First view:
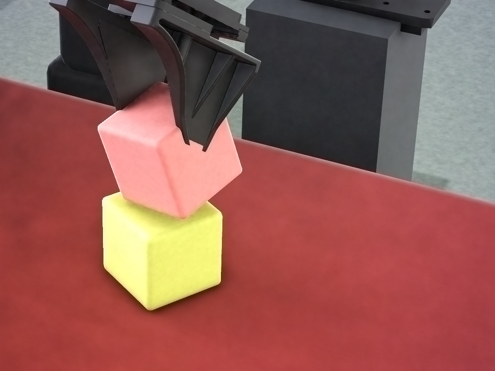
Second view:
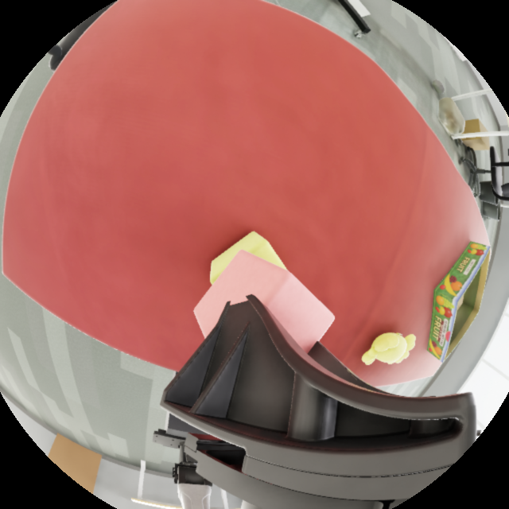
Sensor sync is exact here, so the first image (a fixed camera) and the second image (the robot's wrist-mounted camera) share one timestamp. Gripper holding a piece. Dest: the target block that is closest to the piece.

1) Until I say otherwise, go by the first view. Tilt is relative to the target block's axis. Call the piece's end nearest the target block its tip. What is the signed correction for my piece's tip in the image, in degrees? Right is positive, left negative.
-16°
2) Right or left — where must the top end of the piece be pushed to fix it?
It must be pushed to the right.
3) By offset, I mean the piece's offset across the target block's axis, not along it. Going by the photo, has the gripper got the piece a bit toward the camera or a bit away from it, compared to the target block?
A bit away from the camera, 3.9 mm.
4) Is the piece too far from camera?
Yes
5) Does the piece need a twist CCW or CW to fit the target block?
It needs a 12° twist CW.
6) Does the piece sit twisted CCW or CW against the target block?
It sits twisted 12° CCW.
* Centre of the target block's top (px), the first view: (161, 204)
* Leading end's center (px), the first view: (183, 186)
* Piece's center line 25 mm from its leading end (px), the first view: (172, 156)
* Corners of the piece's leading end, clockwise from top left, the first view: (122, 200), (181, 153), (243, 172), (184, 221)
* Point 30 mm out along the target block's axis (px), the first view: (161, 167)
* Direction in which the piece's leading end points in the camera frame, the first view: [0.25, 0.81, 0.54]
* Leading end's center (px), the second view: (243, 298)
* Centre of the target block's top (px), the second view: (258, 287)
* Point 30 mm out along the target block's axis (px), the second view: (265, 302)
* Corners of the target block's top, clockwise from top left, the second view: (209, 281), (266, 239), (301, 291), (250, 326)
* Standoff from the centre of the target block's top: 12.3 mm
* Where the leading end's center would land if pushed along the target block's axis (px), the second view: (241, 292)
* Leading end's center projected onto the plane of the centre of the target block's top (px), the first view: (182, 201)
